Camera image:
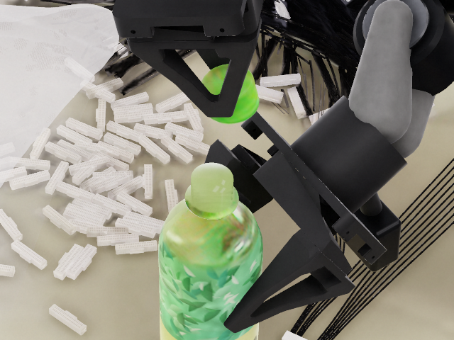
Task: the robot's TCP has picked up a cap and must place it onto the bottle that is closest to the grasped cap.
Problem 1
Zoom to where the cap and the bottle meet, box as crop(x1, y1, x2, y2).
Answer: crop(160, 80, 340, 260)
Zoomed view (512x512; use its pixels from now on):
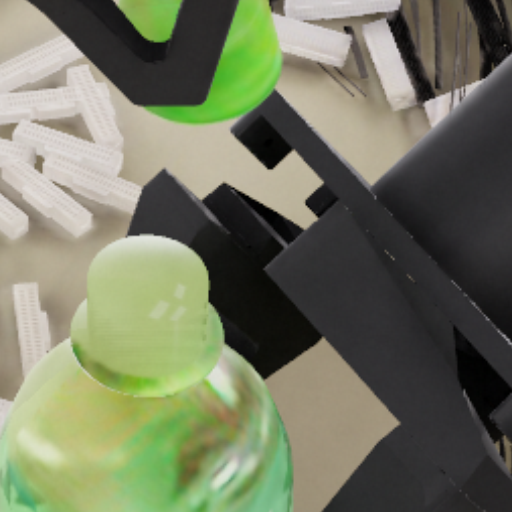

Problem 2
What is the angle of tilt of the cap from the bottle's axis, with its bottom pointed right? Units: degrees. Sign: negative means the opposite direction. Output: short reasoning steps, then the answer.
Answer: Bottom at (206, 73)
10 mm back along its center line: (198, 35)
If it were straight, that would be at (208, 36)
The difference has a component of 10.3 px left
At about 5.2 px/mm, that's 10.3 / 5.2 = 2.0 mm
Its top leans asin(2.0 / 10) = 12° that way, so its bottom points right
=> 12

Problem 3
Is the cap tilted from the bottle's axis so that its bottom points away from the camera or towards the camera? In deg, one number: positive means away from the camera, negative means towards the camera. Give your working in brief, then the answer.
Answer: If it were straight, the cap would be seen about 45° from end-on
It's seen about 47° from end-on
Its top leans 47 - 45 = 2° away from the camera, so its bottom points towards the camera
=> -2

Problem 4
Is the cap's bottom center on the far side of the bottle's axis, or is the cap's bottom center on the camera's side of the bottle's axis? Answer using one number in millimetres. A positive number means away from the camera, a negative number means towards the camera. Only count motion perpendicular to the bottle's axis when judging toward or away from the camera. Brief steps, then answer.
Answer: Bottom at (206, 73), bottle at (148, 279)
Gap along the axis ≈ 44.4 mm
Pushed straight on, it lands at (198, 228)
Its miss has a component of 53.9 px away from the camera
Scale that way ≈ 3.67 px/mm
Offset = 53.9 / 3.67 = 14.7 mm
=> 14.7
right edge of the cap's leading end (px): (283, 65)
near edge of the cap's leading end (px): (203, 127)
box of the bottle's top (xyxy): [87, 235, 208, 325]
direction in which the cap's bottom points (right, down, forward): [0.16, 0.69, 0.70]
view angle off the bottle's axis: 42°
